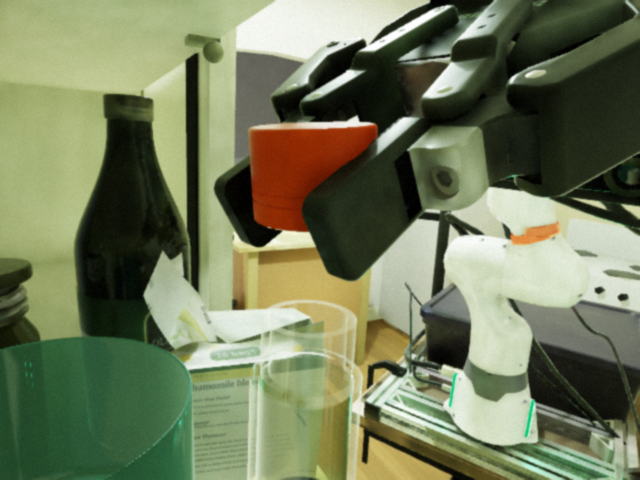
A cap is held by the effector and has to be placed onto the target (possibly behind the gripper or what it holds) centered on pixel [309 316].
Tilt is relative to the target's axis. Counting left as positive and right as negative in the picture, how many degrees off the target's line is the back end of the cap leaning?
5°

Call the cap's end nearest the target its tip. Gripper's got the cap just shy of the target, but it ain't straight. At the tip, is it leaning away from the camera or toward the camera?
Away

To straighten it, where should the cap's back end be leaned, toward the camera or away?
It should be leaned away from the camera.
